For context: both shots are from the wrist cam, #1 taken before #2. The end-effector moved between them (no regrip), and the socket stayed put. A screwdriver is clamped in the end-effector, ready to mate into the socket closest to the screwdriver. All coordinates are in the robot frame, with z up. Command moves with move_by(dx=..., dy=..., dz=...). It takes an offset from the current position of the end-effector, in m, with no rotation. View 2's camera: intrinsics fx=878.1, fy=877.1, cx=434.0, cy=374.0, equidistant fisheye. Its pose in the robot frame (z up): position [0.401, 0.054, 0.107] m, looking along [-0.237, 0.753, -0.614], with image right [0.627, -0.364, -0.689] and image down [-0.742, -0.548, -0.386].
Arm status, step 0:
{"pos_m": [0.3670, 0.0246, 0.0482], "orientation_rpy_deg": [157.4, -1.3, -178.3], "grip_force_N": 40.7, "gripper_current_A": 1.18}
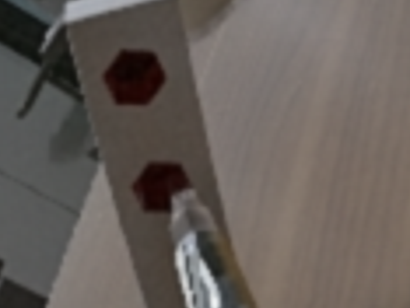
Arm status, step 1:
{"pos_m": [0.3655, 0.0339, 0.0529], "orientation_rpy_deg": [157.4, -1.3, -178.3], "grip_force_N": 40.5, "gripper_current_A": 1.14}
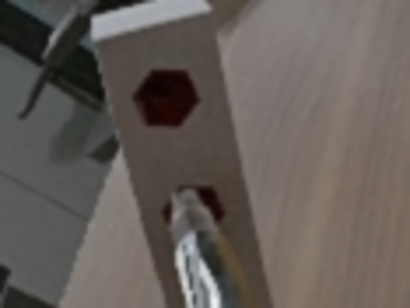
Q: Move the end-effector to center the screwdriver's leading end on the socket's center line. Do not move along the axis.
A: move_by(dx=-0.0027, dy=0.0000, dz=-0.0047)
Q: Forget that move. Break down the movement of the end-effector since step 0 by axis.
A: [-0.0015, 0.0093, 0.0047]
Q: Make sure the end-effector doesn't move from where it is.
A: move_by(dx=0.0000, dy=0.0000, dz=0.0000)
